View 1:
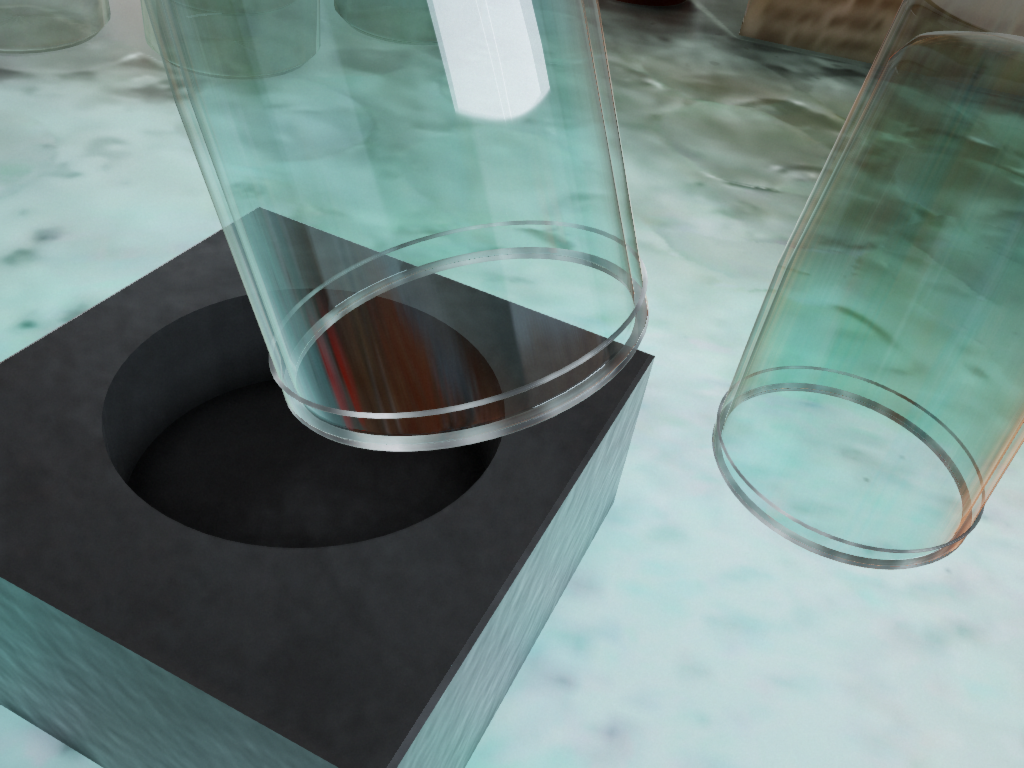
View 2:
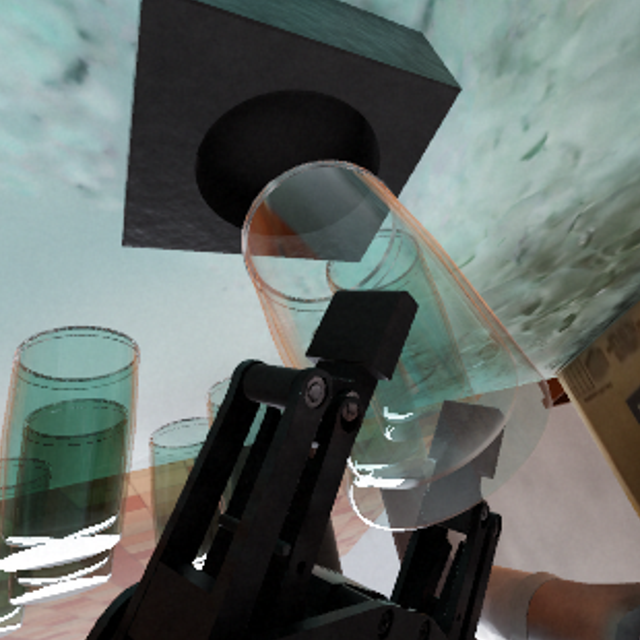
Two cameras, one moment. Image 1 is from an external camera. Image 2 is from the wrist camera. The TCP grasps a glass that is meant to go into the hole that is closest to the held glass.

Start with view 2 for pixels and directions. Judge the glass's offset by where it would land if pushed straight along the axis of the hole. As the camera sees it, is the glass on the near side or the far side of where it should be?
the far side
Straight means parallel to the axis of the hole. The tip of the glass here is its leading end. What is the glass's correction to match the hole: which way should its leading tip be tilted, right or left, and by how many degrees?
Right, 7.7 degrees
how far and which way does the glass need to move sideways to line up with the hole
4.6 mm left
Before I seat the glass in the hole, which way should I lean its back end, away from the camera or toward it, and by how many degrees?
Away from the camera, by 18.1 degrees.
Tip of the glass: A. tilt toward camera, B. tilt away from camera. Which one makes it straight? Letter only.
A
